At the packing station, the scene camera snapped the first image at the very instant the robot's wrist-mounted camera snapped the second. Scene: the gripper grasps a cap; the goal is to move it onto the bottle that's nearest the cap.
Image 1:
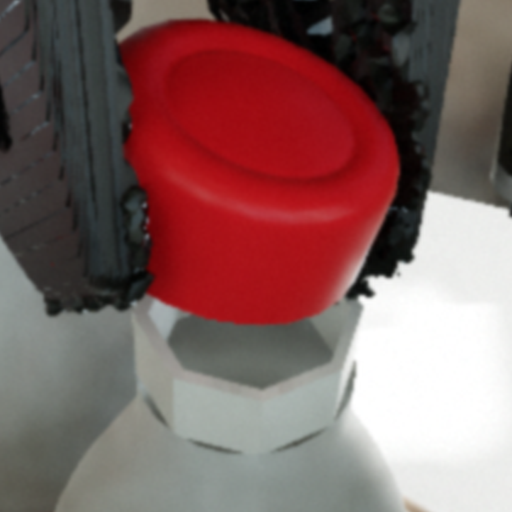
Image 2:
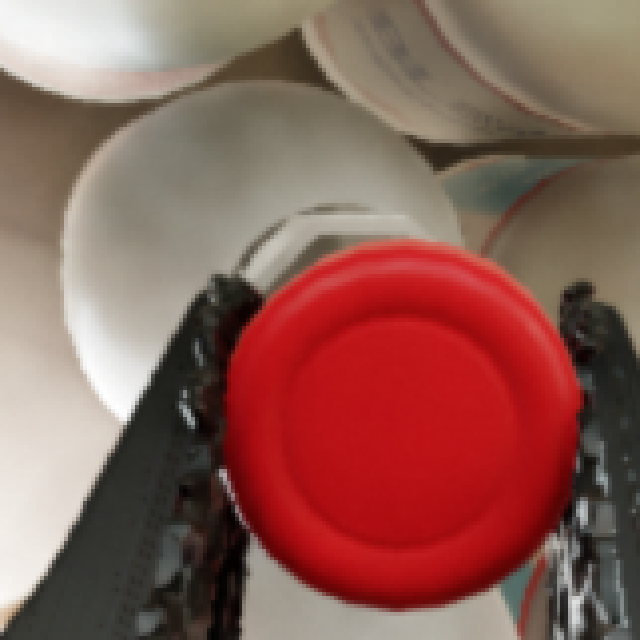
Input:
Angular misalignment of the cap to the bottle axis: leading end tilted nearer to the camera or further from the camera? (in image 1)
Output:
Nearer
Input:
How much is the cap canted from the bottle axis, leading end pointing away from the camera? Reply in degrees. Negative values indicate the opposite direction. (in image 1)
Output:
-5
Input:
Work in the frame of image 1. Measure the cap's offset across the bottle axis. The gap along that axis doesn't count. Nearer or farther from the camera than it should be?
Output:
farther
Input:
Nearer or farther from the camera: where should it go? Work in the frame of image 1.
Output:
nearer
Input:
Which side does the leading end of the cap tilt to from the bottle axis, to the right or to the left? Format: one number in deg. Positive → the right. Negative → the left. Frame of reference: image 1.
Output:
-14
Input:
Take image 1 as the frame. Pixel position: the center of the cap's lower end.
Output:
(222, 216)
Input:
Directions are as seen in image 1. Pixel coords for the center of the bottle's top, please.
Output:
(252, 310)
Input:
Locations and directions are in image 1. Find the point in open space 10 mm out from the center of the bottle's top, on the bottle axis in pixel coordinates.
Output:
(256, 249)
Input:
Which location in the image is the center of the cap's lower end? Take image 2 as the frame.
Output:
(404, 409)
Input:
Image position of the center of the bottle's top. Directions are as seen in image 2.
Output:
(364, 339)
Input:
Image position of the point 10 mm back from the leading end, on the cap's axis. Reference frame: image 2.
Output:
(401, 426)
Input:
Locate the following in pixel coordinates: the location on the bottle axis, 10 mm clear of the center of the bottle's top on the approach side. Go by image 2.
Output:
(387, 353)
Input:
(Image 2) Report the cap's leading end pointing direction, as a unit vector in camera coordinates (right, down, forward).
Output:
[0.00, -0.09, 1.00]
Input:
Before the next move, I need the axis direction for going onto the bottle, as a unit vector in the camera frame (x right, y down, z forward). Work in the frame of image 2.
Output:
[-0.25, -0.12, 0.96]
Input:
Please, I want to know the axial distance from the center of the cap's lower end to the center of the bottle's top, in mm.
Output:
10.8 mm
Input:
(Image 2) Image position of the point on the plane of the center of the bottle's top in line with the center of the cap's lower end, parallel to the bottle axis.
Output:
(378, 389)
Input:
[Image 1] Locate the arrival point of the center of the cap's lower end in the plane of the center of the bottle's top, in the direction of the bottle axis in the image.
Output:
(220, 283)
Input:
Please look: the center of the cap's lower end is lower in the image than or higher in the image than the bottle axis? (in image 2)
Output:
Lower
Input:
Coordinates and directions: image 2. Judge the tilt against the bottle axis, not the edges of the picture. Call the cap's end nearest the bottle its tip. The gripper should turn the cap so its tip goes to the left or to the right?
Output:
So the tip goes to the left.
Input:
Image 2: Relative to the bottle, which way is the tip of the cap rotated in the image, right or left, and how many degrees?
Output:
Right, 14 degrees
